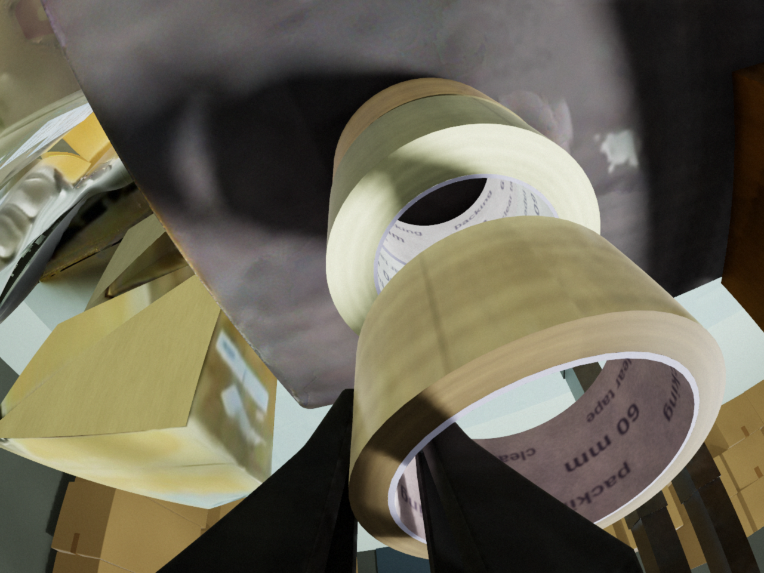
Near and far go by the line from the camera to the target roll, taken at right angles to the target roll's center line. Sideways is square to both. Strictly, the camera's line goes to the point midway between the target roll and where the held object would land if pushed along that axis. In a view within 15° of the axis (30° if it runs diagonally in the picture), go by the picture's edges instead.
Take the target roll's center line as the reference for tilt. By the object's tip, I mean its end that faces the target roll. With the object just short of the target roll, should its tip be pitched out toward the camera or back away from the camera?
Out toward the camera
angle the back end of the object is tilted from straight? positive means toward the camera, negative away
+11°
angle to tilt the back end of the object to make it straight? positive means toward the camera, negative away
-11°
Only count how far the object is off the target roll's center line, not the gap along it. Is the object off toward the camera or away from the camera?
away from the camera
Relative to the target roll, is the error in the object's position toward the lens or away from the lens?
Away from the lens
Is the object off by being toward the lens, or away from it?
Away from the lens, 6 mm.
